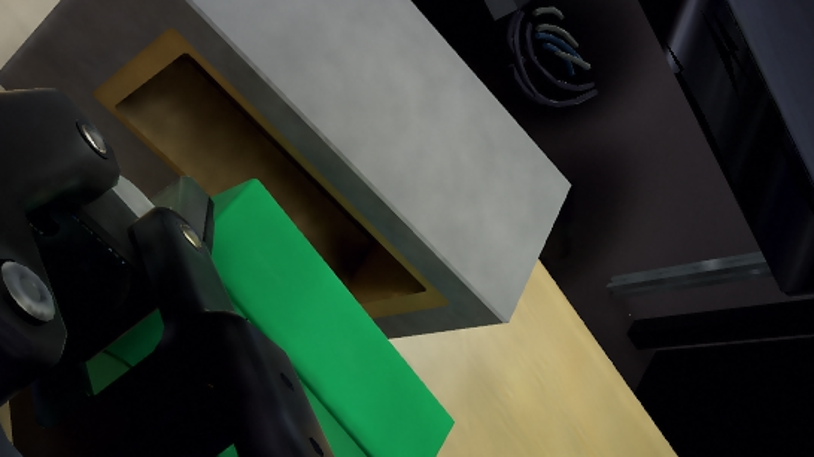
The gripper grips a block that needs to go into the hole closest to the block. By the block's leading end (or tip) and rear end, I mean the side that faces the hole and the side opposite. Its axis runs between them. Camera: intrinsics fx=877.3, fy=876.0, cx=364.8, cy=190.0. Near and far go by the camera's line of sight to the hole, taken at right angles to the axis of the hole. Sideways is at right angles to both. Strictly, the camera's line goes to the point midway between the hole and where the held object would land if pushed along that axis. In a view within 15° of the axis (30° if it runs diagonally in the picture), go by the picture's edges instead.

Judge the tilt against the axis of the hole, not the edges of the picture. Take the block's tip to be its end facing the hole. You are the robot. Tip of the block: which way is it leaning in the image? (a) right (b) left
a
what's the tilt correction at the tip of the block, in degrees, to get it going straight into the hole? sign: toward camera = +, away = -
+6°
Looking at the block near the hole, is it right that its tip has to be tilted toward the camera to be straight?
Yes
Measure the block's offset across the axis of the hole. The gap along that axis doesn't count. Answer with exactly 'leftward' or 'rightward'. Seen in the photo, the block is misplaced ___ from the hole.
rightward
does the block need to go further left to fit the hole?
yes
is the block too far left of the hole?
no
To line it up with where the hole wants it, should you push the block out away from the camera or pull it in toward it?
Pull in
